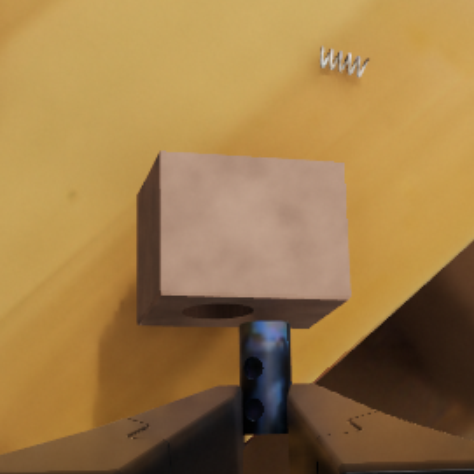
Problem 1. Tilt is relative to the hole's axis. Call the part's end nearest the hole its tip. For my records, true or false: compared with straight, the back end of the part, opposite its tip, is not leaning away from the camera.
False
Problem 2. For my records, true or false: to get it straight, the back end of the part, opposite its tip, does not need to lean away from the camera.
True
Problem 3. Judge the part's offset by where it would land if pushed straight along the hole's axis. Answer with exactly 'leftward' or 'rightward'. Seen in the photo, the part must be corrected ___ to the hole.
leftward
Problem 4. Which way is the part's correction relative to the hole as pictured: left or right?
Left
